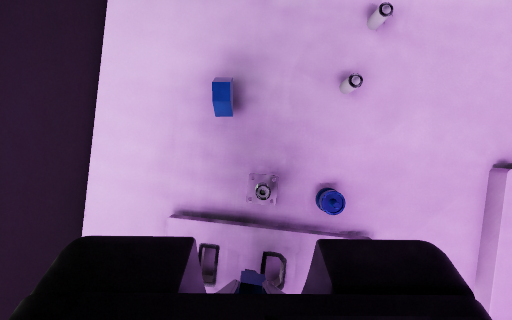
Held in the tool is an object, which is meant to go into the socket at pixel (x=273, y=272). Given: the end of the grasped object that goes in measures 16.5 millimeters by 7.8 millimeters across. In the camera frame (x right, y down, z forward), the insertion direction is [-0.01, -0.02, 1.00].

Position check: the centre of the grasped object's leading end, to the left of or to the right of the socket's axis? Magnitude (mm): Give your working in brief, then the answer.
Leading end at (249, 285), socket at (273, 272)
Gap along the axis ≈ 12.2 mm
Pushed straight in, it lands at (249, 276)
Its miss has a component of 24.0 px to the left
Scale that way ≈ 1.79 px/mm
Offset = 24.0 / 1.79 = 13.4 mm
Answer: 13.4 mm left

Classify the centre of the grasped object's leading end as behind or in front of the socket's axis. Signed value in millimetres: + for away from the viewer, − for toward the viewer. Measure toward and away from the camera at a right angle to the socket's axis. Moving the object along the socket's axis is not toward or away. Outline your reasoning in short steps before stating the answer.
Leading end at (249, 285), socket at (273, 272)
Gap along the axis ≈ 12.2 mm
Pushed straight in, it lands at (249, 276)
Its miss has a component of 2.4 px away from the viewer
Scale that way ≈ 1.78 px/mm
Offset = 2.4 / 1.78 = 1.3 mm
Answer: 1.3

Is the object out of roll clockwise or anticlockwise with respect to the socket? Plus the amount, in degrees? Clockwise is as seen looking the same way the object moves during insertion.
4 deg clockwise

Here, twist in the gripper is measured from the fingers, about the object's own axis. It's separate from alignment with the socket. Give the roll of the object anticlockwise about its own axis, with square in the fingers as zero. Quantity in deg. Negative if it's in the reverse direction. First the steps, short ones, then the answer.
Across its leading end, its midline runs from (242, 284) to (256, 287)
Square in the fingers, that would run from (241, 285) to (257, 285)
So it's rolled about 9° clockwise
Answer: -9
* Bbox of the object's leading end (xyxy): [239, 268, 258, 301]
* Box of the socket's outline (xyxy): [263, 256, 283, 288]
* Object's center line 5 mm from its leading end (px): (249, 289)
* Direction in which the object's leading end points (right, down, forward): [-0.02, 0.02, 1.00]
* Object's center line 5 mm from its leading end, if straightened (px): (249, 289)
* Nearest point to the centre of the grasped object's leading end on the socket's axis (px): (274, 281)
